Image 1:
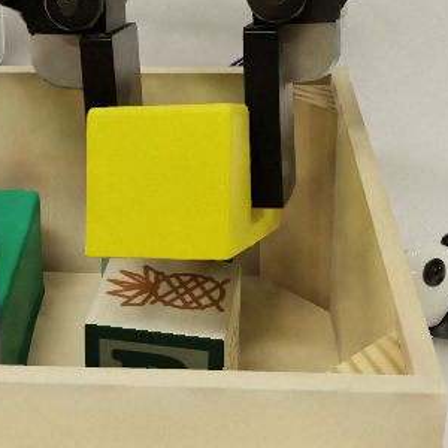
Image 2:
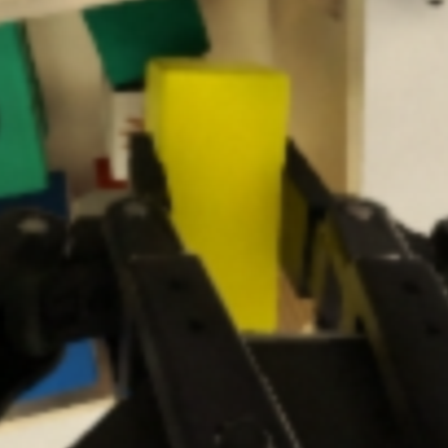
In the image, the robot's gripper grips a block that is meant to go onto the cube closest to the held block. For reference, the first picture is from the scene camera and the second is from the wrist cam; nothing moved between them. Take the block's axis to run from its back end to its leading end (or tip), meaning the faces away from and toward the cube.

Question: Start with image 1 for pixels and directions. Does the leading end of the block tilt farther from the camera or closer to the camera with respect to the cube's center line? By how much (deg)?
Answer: 24 degrees closer
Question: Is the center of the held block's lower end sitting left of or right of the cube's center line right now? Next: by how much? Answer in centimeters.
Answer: 0.55 cm right
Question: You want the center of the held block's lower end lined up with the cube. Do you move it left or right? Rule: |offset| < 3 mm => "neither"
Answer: left
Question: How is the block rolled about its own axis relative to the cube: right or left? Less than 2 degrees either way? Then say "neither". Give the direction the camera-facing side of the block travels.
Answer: left
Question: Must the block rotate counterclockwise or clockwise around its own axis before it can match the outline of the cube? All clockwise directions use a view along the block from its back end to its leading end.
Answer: counterclockwise
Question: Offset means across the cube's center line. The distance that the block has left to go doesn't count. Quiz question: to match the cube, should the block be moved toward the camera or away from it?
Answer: Away from it
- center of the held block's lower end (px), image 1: [190, 241]
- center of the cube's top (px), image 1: [165, 291]
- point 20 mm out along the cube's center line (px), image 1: [164, 211]
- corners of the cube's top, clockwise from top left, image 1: [112, 248], [244, 261], [225, 339], [80, 322]
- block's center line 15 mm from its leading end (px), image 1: [189, 170]
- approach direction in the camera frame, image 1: [0.04, 0.92, 0.40]
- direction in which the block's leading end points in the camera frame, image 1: [0.02, 1.00, -0.01]
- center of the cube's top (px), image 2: [166, 134]
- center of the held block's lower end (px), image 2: [197, 170]
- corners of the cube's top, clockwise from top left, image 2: [112, 91], [223, 84], [215, 174], [111, 182]
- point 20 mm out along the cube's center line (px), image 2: [180, 180]
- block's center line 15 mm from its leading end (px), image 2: [206, 186]
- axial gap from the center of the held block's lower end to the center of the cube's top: 1.43 cm
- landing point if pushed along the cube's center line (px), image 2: [186, 138]
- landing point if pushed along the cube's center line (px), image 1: [190, 298]
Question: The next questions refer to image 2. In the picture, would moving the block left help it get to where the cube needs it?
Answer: Yes
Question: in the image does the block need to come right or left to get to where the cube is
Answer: left
